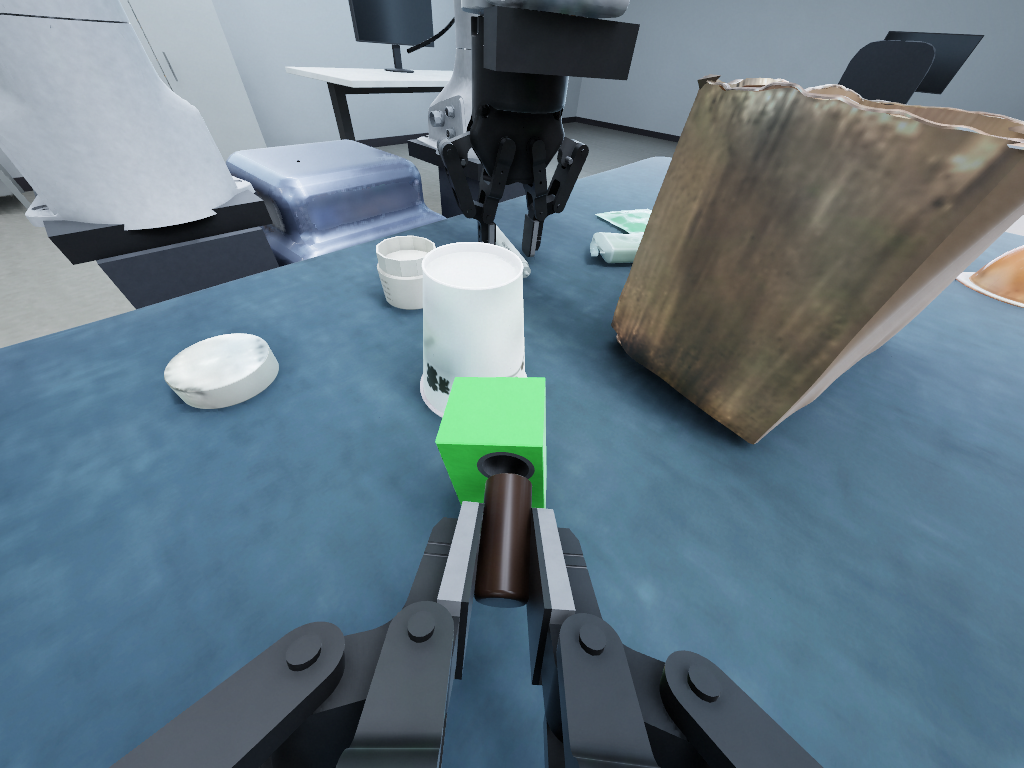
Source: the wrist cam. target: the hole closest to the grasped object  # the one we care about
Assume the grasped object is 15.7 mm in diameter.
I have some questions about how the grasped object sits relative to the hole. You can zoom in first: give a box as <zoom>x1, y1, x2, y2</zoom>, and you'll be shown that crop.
<zoom>410, 450, 630, 670</zoom>
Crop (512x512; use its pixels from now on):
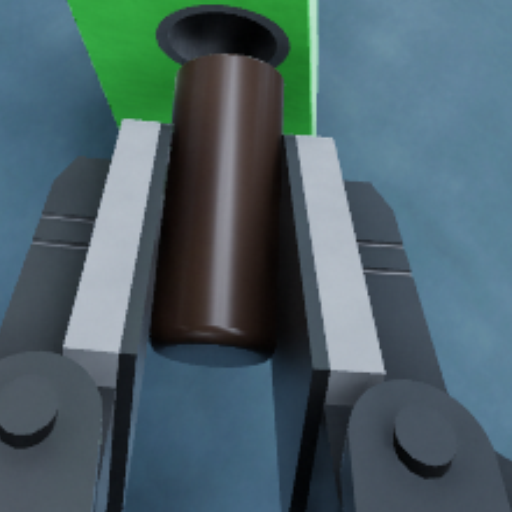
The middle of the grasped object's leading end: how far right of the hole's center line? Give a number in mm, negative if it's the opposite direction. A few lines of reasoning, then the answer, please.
Leading end at [230, 79], hole at [222, 42]
Gap along the axis ≈ 6.9 mm
Pushed straight in, it lands at [234, 37]
Its miss has a component of 11.4 px right
Scale that way ≈ 6.57 px/mm
Offset = 11.4 / 6.57 = 1.7 mm
=> 1.7
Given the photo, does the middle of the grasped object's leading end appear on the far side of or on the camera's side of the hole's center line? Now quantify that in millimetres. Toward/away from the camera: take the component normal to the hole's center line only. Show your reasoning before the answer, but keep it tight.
Leading end at [230, 79], hole at [222, 42]
Gap along the axis ≈ 6.9 mm
Pushed straight in, it lands at [234, 37]
Its miss has a component of 6.5 px towards the camera
Scale that way ≈ 3.47 px/mm
Offset = 6.5 / 3.47 = 1.9 mm
=> Camera's side, 1.9 mm
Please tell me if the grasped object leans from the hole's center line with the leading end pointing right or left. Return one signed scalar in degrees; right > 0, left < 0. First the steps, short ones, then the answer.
Leading end at [230, 79]
30 mm back along its center line: [214, 315]
If it were straight, that would be at [204, 312]
The difference has a component of 9.6 px right
At about 8.46 px/mm, that's 9.6 / 8.46 = 1.1 mm
Its tail end leans asin(1.1 / 30) = 2° that way, so its leading end points left
=> -2
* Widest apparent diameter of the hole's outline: 109 px
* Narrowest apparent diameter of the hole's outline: 57 px
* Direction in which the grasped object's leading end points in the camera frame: [0.06, -0.72, 0.69]
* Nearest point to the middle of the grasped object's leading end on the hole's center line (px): [217, 84]
